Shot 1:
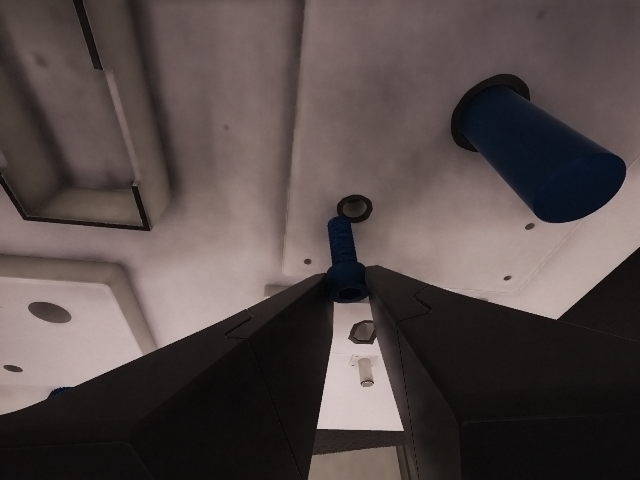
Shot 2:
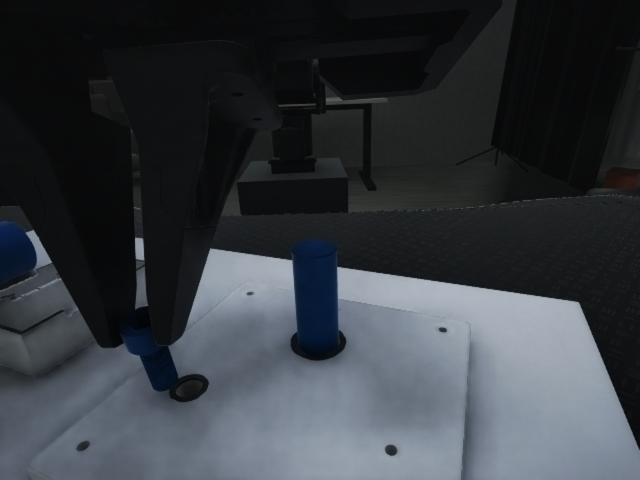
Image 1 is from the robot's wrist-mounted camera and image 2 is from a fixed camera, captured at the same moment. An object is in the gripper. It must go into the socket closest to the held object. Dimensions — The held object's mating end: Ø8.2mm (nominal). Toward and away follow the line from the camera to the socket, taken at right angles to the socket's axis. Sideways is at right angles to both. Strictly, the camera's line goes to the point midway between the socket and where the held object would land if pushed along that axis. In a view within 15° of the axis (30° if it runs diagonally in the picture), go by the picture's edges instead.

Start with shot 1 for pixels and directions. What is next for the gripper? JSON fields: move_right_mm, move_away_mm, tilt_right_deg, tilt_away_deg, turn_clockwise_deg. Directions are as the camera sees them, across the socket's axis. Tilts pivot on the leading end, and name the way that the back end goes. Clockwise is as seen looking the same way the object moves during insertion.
{"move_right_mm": 6.3, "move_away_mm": -2.2, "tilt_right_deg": -2, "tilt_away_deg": -11, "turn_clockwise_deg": 0}
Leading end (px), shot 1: (338, 224)
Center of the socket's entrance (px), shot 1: (354, 209)
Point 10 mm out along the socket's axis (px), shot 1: (357, 226)
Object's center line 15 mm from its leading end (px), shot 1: (344, 258)
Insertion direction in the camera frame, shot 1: [-0.02, -0.67, 0.74]
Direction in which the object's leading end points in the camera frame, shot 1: [-0.08, -0.79, 0.61]
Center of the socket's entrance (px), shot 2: (189, 387)
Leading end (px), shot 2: (165, 381)
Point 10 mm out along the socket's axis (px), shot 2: (184, 363)
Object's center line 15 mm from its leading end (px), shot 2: (154, 350)
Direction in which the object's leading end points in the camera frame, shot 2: [0.02, 0.84, 0.54]
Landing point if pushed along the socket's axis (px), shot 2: (168, 391)
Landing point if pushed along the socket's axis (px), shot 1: (338, 216)
